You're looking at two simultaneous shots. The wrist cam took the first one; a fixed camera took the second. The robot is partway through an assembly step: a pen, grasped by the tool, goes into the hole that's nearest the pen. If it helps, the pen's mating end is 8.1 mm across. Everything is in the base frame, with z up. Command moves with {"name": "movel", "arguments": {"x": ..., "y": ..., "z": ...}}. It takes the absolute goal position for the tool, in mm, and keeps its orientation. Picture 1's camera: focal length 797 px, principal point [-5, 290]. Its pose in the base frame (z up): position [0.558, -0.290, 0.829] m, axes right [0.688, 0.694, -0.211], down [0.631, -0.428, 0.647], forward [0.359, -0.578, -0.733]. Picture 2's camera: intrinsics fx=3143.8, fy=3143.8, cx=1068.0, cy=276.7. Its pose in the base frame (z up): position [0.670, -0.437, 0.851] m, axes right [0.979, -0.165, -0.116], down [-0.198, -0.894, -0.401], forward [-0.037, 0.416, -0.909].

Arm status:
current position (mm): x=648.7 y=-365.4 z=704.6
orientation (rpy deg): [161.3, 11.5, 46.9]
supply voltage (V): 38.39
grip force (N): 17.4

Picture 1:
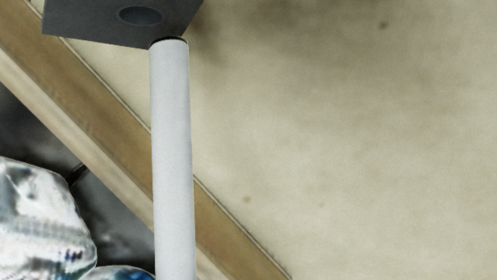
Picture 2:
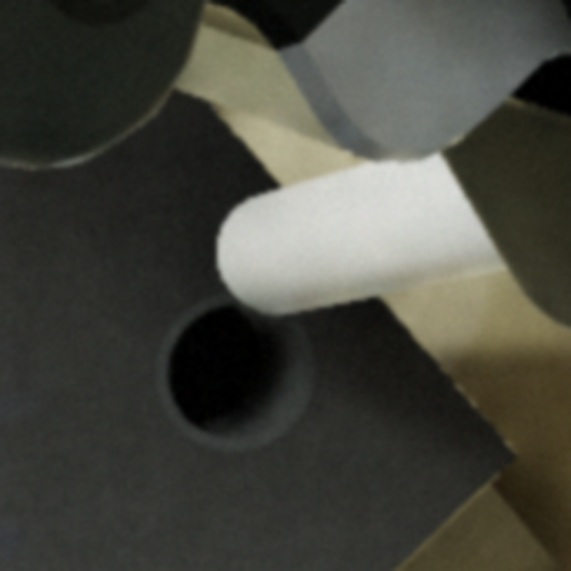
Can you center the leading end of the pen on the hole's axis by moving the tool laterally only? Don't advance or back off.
{"name": "movel", "arguments": {"x": 646.6, "y": -372.7, "z": 701.0}}

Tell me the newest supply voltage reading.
38.39 V

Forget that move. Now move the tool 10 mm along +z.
{"name": "movel", "arguments": {"x": 648.7, "y": -365.4, "z": 714.6}}
